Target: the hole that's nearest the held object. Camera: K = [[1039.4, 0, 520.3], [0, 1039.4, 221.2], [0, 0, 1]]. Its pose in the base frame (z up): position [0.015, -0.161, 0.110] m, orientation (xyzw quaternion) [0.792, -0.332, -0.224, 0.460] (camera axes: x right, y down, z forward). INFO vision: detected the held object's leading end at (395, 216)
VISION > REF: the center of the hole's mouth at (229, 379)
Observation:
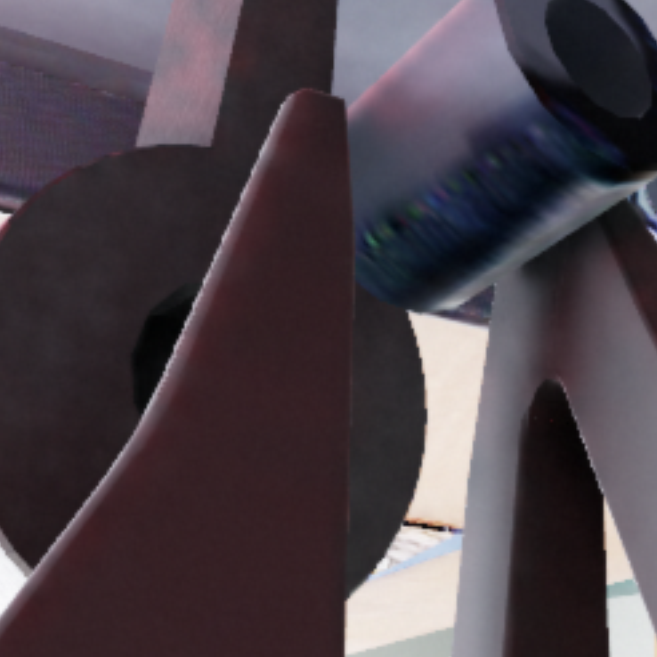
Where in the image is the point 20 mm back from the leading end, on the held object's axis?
(577, 68)
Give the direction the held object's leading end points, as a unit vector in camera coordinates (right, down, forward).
[-0.64, 0.46, 0.62]
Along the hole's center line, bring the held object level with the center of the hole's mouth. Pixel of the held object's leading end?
(196, 323)
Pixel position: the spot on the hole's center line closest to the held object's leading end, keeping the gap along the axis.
(436, 287)
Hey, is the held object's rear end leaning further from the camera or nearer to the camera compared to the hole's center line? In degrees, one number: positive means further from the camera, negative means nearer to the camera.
3
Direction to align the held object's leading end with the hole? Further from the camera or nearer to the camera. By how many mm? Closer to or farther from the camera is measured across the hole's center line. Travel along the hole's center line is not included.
further, 0.5 mm
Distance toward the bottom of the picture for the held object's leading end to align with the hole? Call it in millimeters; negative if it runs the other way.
6.1
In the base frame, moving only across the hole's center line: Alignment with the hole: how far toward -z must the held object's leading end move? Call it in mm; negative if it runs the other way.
-4.3
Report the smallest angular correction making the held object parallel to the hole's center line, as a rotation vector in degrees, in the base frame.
[0, -8, -3]
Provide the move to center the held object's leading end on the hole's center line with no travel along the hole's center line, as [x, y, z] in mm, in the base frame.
[0.0, -4.4, 4.3]
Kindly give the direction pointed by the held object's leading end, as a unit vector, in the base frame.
[-0.99, -0.05, 0.14]
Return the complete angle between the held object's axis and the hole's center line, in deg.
9 deg
